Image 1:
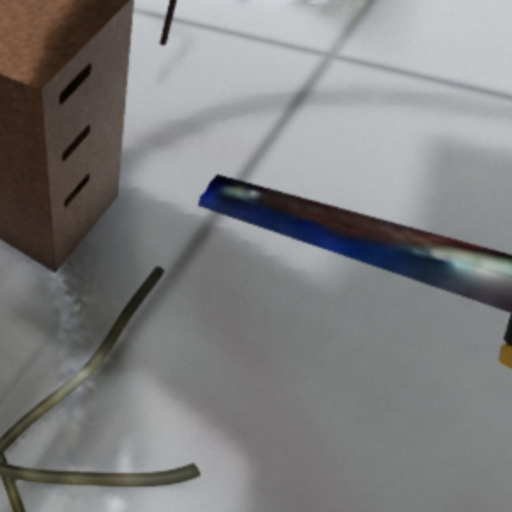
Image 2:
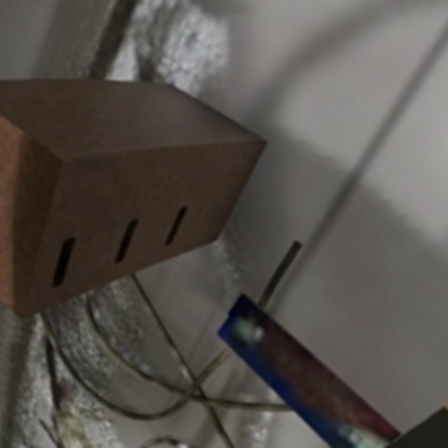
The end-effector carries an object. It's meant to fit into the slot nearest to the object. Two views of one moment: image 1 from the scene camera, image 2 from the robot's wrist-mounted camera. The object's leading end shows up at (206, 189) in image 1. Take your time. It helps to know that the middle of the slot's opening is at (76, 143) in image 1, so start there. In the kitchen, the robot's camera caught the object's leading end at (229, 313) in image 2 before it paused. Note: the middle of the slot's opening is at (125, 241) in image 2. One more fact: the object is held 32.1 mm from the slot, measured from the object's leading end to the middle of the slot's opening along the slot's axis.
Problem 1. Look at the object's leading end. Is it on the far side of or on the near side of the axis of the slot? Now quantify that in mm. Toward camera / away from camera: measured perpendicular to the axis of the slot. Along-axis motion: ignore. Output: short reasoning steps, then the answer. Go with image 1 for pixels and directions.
Image 1: leading end at (206, 189), slot at (76, 143)
Image 2: leading end at (229, 313), slot at (125, 241)
Let g be the gap along the axis, d the offset away from image 1's camera, and s the offset downward in image 1
s ≈ -2.0 mm
In image 1 it looks 30.3 mm out along the axis: 0.93 g + 0.37 d = 30.3
In image 2 it looks -1.8 mm across the axis (down is positive): -0.95 d + 0.31 s = -1.8
Solving: g = 32.1 mm, d = 1.2 mm
=> Far side, 1.2 mm
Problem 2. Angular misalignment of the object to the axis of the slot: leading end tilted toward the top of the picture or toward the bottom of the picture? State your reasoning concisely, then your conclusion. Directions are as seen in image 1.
Leading end at (206, 189)
30 mm back along its center line: (376, 241)
If it were straight, that would be at (367, 257)
The difference has a component of 17.8 px toward the top of the picture
At about 5.44 px/mm, that's 17.8 / 5.44 = 3.3 mm
Its tail end leans asin(3.3 / 30) = 6° that way, so its leading end points toward the bottom of the picture
=> Down
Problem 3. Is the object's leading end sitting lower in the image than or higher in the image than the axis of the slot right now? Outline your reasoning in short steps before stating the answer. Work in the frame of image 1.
Leading end at (206, 189), slot at (76, 143)
Gap along the axis ≈ 32.1 mm
Pushed straight in, it lands at (81, 136)
Its miss has a component of 7.6 px toward the top of the picture
Scale that way ≈ 3.83 px/mm
Offset = 7.6 / 3.83 = 2.0 mm
=> Higher
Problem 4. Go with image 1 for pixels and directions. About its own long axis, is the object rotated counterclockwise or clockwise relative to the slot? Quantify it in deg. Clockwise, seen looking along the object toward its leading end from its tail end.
Clockwise, 15°
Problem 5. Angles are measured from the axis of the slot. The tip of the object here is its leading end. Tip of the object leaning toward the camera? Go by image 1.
No
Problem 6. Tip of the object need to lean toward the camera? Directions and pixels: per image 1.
Yes
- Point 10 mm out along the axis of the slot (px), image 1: (111, 158)
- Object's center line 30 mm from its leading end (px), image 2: (329, 406)
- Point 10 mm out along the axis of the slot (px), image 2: (155, 264)
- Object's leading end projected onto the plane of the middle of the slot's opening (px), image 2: (128, 234)
